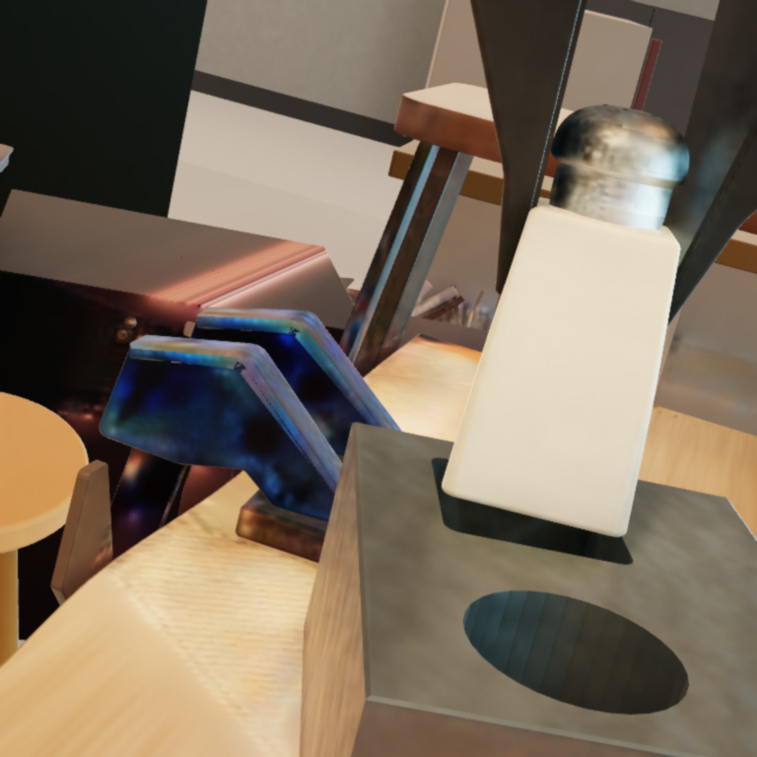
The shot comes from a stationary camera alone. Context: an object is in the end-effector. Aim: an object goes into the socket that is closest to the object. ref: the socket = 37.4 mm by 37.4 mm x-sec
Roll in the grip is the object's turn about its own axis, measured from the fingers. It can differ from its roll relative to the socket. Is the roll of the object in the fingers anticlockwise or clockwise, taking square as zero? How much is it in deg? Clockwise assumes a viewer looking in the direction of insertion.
8° clockwise
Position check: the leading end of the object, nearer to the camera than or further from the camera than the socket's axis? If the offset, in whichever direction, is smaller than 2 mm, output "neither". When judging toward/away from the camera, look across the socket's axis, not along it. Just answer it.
neither
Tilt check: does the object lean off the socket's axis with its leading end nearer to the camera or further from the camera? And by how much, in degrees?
4° nearer
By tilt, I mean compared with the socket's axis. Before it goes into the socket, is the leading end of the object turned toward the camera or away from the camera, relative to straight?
toward
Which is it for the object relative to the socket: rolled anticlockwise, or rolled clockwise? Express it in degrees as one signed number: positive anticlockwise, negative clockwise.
-11
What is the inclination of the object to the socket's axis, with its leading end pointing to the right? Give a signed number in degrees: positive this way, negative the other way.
1
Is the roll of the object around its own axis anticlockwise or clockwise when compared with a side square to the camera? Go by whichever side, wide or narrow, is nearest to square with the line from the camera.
Anticlockwise
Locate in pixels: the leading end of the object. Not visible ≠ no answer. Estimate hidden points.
(534, 490)
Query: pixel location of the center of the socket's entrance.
(527, 508)
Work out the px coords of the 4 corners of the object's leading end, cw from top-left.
(454, 445), (619, 486), (625, 541), (438, 494)
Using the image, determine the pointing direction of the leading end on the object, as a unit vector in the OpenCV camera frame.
[-0.21, 0.95, 0.23]
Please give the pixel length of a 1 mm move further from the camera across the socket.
1.8
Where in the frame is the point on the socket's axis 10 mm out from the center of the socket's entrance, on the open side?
(540, 462)
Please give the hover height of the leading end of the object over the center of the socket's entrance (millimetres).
4.3
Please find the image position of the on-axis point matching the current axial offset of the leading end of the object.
(532, 488)
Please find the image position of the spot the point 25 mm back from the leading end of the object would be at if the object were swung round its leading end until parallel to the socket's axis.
(567, 373)
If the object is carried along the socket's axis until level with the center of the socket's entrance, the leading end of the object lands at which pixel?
(528, 509)
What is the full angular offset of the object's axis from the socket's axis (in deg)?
4
